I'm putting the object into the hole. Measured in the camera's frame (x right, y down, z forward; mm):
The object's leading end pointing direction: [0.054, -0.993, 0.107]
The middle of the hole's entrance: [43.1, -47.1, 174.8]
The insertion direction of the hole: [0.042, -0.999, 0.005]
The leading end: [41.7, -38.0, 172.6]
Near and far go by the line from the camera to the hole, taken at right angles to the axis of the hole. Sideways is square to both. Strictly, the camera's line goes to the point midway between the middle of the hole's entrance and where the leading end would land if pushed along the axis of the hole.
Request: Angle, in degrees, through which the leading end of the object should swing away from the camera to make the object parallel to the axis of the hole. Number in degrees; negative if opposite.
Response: -6
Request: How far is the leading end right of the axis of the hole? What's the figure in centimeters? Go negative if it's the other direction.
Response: -0.05
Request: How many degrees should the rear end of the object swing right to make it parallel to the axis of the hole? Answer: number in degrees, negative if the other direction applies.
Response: -1
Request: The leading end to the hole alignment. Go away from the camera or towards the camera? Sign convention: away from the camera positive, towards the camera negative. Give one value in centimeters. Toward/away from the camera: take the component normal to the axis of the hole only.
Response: 0.23
